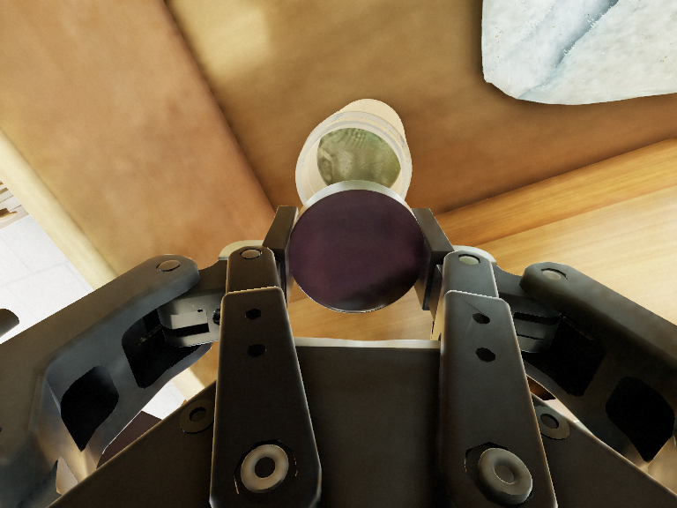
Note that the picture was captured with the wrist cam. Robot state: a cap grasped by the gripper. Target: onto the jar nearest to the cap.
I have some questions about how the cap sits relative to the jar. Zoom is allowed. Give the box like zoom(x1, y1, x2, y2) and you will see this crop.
zoom(140, 130, 460, 450)
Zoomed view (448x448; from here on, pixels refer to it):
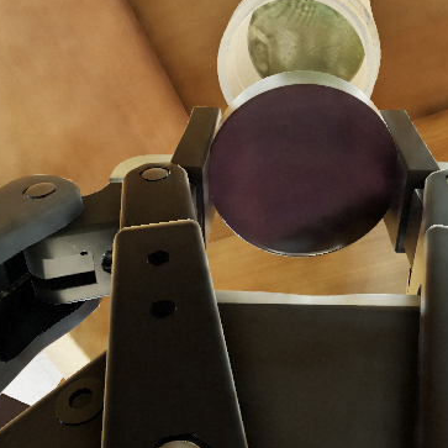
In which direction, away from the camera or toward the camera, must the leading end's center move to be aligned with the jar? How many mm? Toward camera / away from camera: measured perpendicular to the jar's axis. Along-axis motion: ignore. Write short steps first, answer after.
Leading end at (300, 157), jar at (295, 72)
Gap along the axis ≈ 5.8 mm
Pushed straight on, it lands at (302, 148)
Its miss has a component of 71.7 px away from the camera
Scale that way ≈ 3.75 px/mm
Offset = 71.7 / 3.75 = 19.1 mm
Final answer: Toward, 19.1 mm
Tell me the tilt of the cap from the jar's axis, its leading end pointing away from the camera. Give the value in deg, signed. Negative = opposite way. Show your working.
Leading end at (300, 157)
10 mm back along its center line: (302, 175)
If it were straight, that would be at (297, 176)
The difference has a component of 2.3 px toward the camera
At about 3.8 px/mm, that's 2.3 / 3.8 = 0.6 mm
Its tail end leans asin(0.6 / 10) = 3° that way, so its leading end points away from the camera
Final answer: 3
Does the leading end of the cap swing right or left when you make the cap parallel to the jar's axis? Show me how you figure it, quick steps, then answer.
Leading end at (300, 157)
10 mm back along its center line: (302, 175)
If it were straight, that would be at (297, 176)
The difference has a component of 4.7 px right
At about 4.33 px/mm, that's 4.7 / 4.33 = 1.1 mm
Its tail end leans asin(1.1 / 10) = 6° that way, so its leading end points left
Final answer: Right
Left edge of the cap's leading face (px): (213, 140)
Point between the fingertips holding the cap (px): (297, 139)
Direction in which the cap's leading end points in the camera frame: [0.01, -0.44, 0.90]
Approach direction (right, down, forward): [0.12, -0.47, 0.88]
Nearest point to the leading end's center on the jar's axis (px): (292, 79)
